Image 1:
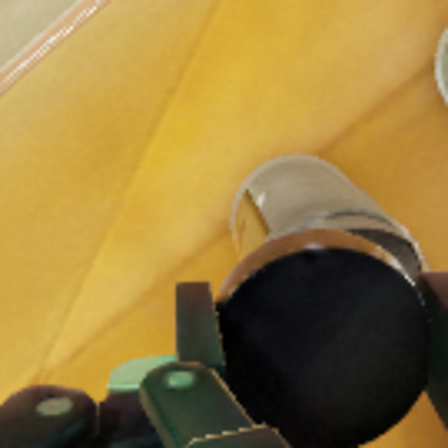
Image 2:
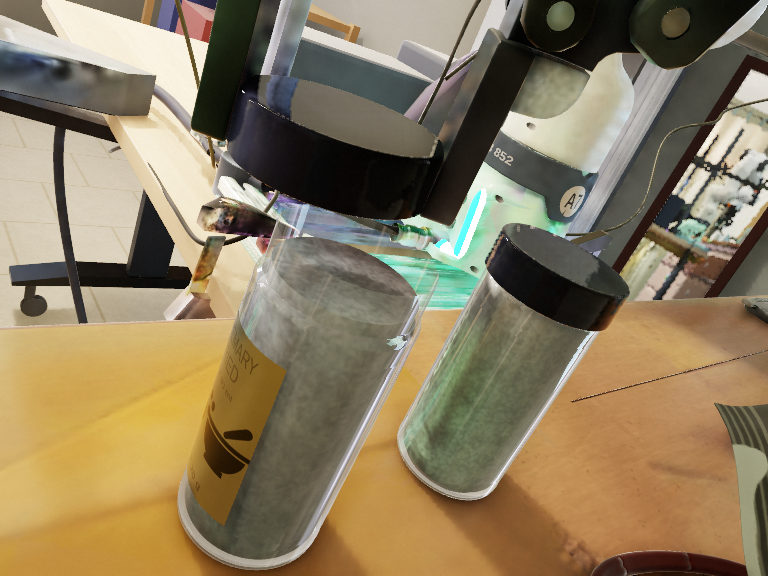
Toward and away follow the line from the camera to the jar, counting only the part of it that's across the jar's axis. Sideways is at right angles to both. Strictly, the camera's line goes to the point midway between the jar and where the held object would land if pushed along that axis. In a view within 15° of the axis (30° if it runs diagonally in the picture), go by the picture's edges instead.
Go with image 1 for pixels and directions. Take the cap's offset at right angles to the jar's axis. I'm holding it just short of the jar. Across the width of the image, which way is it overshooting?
To the left.
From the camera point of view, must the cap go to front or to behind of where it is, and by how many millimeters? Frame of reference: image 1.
To behind, 7.3 mm
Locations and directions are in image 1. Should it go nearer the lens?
No
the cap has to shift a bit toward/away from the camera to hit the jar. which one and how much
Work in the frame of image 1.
away, 7.3 mm
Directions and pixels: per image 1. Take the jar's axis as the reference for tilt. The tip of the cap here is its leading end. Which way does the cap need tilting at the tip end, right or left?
Left
